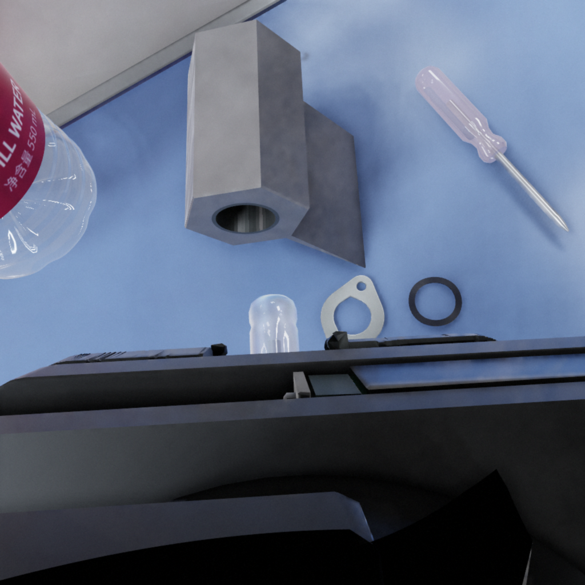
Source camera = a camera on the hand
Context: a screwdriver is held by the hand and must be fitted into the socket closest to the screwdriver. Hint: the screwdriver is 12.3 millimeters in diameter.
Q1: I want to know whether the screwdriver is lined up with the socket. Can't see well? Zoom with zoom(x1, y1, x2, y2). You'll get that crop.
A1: zoom(120, 120, 370, 370)
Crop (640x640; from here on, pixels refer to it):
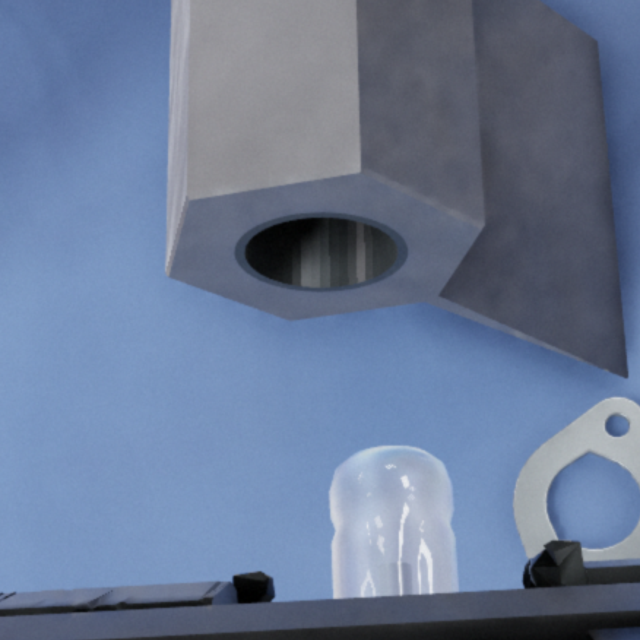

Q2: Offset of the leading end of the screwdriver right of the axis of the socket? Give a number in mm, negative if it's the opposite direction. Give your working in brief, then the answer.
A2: Leading end at (389, 452), socket at (321, 254)
Gap along the axis ≈ 26.2 mm
Pushed straight in, it lands at (381, 221)
Its miss has a component of 60.6 px right
Scale that way ≈ 9.15 px/mm
Offset = 60.6 / 9.15 = 6.6 mm
=> 6.6

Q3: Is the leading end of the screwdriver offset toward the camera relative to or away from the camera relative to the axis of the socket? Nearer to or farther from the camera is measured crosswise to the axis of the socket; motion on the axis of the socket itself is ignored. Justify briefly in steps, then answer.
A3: Leading end at (389, 452), socket at (321, 254)
Gap along the axis ≈ 26.2 mm
Pushed straight in, it lands at (381, 221)
Its miss has a component of 31.3 px toward the camera
Scale that way ≈ 4.27 px/mm
Offset = 31.3 / 4.27 = 7.3 mm
=> Toward

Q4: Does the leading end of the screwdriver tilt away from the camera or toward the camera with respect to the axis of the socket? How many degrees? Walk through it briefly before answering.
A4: If it were straight, the screwdriver would be seen about 71° from end-on
It's seen about 70° from end-on
Its tail end leans 71 - 70 = 1° toward the camera, so its leading end points away from the camera
=> 1° away
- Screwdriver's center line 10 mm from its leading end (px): (394, 547)
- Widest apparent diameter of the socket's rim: 153 px
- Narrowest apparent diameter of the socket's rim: 70 px
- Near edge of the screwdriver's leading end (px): (389, 435)
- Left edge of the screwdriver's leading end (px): (339, 454)
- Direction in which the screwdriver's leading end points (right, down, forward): [-0.06, -0.94, 0.34]
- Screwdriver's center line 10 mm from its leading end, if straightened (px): (392, 547)
